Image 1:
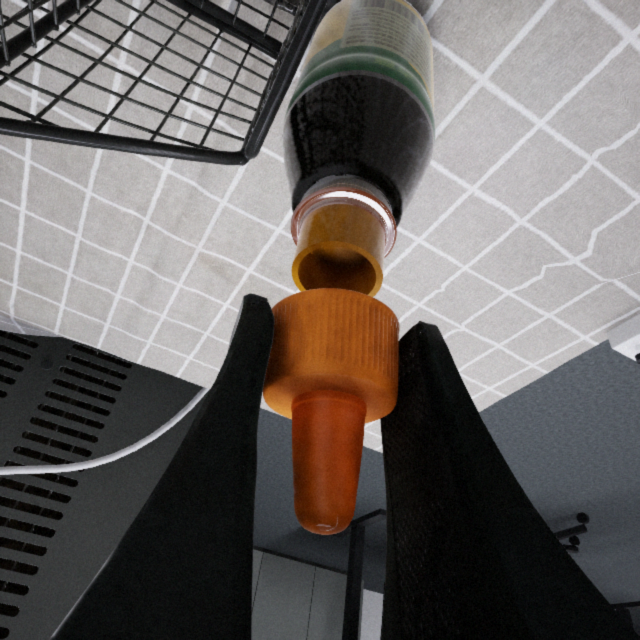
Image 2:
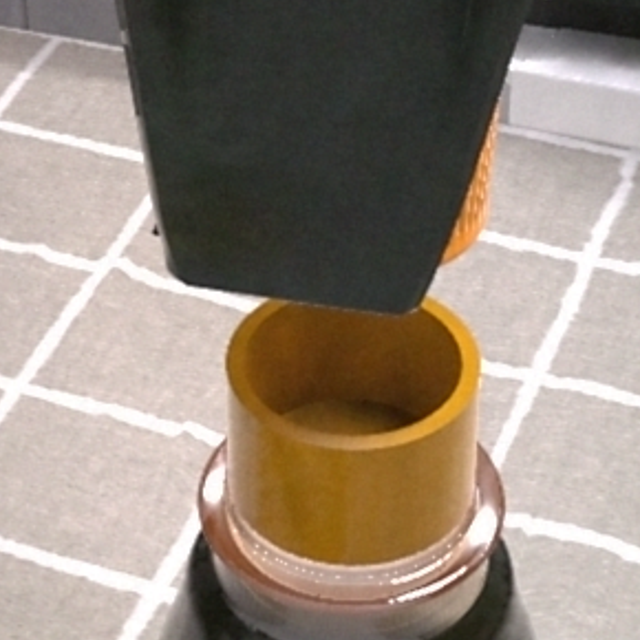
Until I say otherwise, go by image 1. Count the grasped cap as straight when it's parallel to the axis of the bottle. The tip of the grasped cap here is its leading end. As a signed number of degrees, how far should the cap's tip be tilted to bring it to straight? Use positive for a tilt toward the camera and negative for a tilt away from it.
-7°

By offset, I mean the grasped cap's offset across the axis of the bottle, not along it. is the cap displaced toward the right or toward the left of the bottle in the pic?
toward the right

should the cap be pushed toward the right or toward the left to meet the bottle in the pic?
toward the left

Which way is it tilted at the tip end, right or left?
left

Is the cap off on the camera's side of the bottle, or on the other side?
the camera's side

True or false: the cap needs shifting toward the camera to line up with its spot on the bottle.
False
